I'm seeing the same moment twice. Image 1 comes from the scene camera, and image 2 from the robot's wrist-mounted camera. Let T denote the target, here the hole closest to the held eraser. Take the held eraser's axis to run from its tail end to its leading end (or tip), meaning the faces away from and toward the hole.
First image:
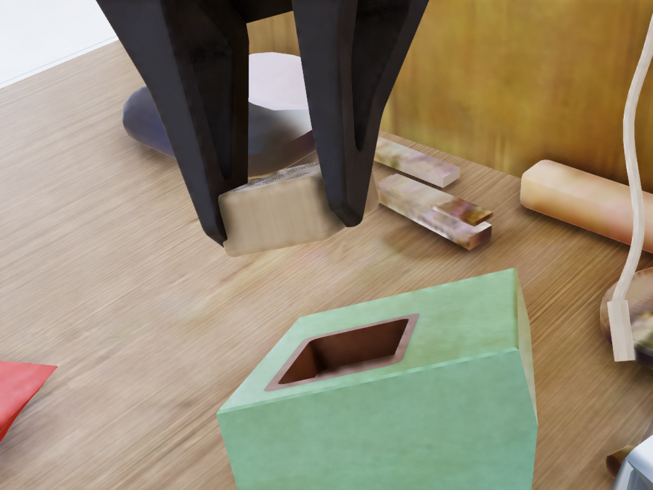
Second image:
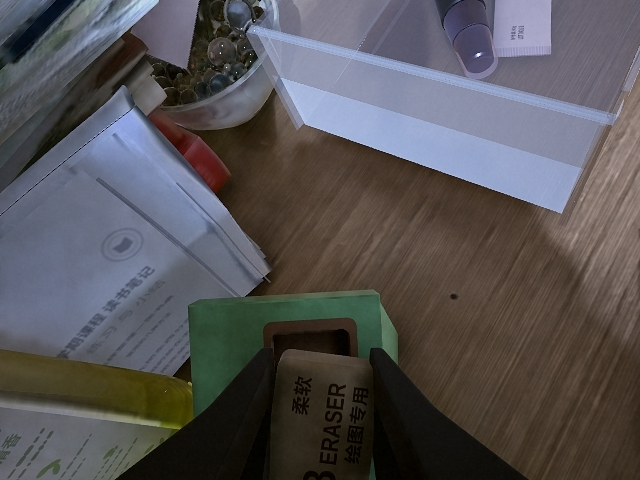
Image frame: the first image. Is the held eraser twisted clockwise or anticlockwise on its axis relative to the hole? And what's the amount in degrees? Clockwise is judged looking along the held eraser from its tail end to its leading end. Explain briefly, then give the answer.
Across its leading end, its midline runs from [259, 241] to [358, 221]
Matched to the hole, that would run from [256, 243] to [360, 220]
So it's rolled about 10° clockwise
So: 10 degrees clockwise
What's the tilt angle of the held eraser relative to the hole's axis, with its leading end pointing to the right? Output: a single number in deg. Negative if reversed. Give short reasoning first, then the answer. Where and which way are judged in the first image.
Leading end at [307, 231]
10 mm back along its center line: [297, 188]
If it were straight, that would be at [296, 189]
The difference has a component of 0.8 px to the right
At about 4.44 px/mm, that's 0.8 / 4.44 = 0.2 mm
Its tail end leans asin(0.2 / 10) = 1° that way, so its leading end points to the left
So: -1
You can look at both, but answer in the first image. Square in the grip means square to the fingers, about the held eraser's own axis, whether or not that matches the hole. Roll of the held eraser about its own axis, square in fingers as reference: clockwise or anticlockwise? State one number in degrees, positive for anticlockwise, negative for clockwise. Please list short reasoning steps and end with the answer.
Across its leading end, its midline runs from [259, 241] to [358, 221]
Square in the fingers, that would run from [257, 242] to [360, 220]
So it's rolled about 8° clockwise
So: -8
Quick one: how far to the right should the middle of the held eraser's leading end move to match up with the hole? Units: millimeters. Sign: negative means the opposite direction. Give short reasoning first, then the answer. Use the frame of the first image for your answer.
Leading end at [307, 231], hole at [347, 349]
Gap along the axis ≈ 28.5 mm
Pushed straight in, it lands at [340, 351]
Its miss has a component of 7.5 px to the left
Scale that way ≈ 4.36 px/mm
Offset = 7.5 / 4.36 = 1.7 mm
So: +1.7
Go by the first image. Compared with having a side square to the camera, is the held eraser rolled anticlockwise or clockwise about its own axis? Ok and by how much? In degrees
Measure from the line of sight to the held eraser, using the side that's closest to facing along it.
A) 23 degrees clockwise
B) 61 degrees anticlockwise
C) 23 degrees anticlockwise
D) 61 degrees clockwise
A
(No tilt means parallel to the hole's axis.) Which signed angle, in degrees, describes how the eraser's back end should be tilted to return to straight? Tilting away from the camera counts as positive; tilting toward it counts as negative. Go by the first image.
+2°
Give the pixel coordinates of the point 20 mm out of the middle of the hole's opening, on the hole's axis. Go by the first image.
[324, 265]
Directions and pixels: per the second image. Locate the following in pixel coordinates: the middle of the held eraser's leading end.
[320, 426]
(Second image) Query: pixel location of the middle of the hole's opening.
[313, 392]
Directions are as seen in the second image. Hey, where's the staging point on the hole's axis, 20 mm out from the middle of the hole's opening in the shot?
[313, 415]
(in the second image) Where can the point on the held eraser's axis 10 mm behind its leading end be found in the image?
[320, 442]
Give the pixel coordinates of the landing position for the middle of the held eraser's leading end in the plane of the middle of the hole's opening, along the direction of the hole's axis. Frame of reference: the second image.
[318, 390]
